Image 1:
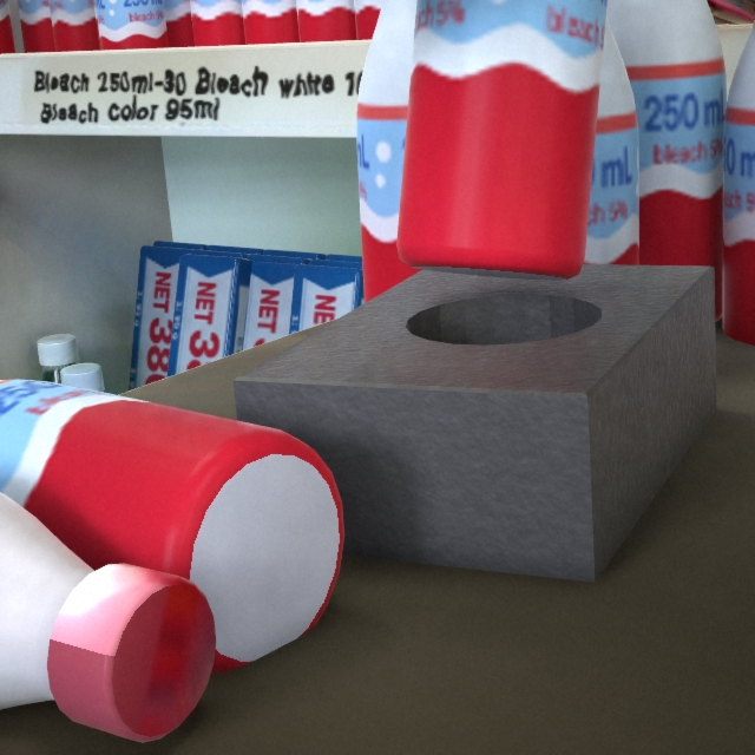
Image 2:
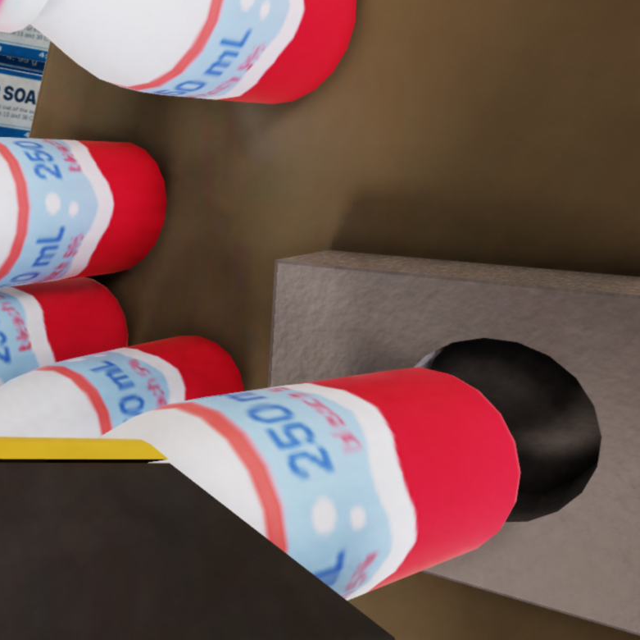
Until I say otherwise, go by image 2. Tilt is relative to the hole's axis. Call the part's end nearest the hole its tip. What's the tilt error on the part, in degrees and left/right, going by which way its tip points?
16.4° right
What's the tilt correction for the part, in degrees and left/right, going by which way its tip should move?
16.4° left
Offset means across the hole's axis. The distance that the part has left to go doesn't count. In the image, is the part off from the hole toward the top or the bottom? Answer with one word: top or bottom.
bottom
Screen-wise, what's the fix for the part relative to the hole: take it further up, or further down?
Take it further up on the screen.
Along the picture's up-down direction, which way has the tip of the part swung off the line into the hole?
Downward
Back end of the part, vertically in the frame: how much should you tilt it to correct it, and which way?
3.1°, down
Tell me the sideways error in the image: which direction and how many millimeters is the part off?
Left, 10.8 mm
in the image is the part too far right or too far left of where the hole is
too far left
